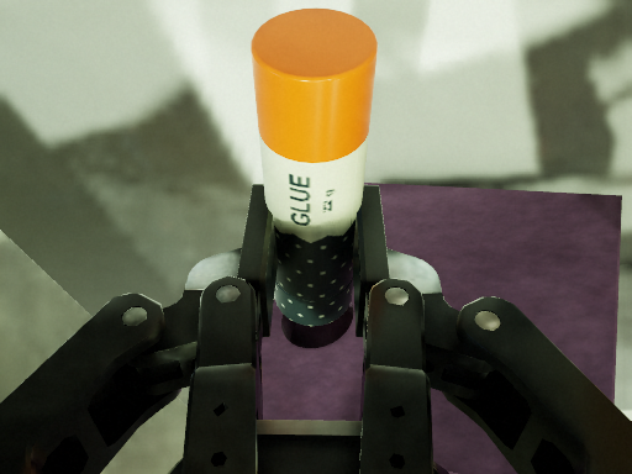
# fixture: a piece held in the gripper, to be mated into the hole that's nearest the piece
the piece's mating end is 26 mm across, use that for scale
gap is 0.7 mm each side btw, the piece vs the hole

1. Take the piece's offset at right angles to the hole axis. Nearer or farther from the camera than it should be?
nearer
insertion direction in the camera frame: [0.25, 0.69, 0.68]

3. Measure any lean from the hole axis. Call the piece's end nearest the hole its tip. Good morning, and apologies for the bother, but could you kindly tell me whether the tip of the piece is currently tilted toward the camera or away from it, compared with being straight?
Away

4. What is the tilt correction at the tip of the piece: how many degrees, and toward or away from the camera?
11° toward the camera
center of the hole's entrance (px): (317, 316)
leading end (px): (313, 292)
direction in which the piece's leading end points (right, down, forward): [0.01, 0.62, 0.78]
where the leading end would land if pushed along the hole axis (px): (328, 329)
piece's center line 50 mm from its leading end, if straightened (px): (267, 179)
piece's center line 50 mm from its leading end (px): (311, 190)

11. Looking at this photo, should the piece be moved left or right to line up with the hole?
It should be moved left.

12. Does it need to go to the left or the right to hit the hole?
left
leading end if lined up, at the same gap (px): (301, 280)
